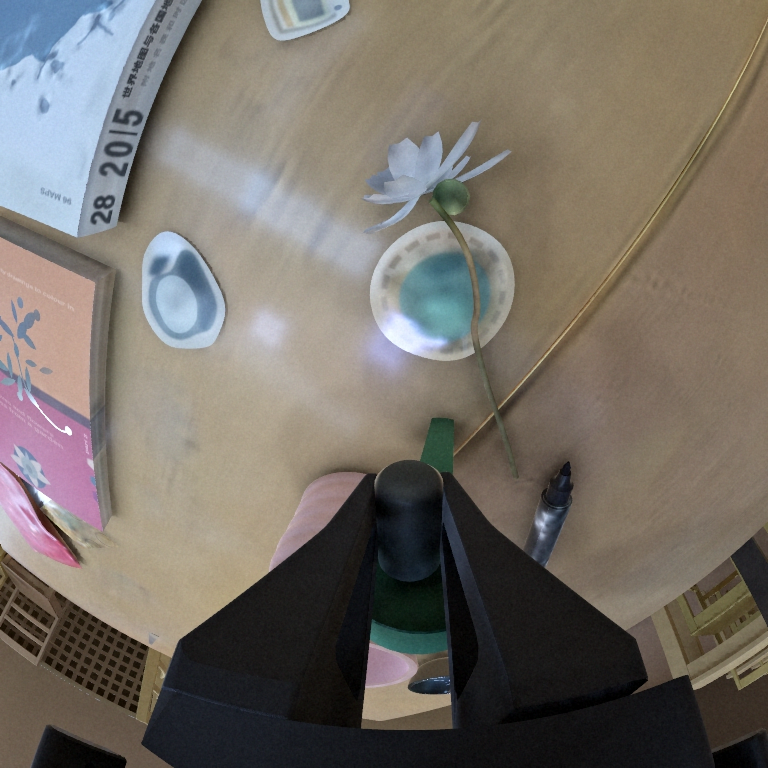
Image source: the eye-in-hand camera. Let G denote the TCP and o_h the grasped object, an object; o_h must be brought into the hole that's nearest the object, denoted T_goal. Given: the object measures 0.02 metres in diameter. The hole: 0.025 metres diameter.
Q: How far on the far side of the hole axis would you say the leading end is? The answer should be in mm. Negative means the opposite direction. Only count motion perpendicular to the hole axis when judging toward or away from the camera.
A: -3.5
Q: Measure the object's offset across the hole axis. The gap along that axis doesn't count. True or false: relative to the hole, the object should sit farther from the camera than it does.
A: True
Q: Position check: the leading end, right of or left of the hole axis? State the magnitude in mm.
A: left, 3.6 mm
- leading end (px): [409, 556]
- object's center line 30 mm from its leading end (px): [409, 491]
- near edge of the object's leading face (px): [408, 582]
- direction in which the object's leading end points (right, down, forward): [0.05, 0.88, 0.46]
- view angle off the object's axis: 35.9°
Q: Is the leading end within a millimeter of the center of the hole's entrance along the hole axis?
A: no
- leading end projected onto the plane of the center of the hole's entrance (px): [409, 564]
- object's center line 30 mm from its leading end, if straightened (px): [410, 493]
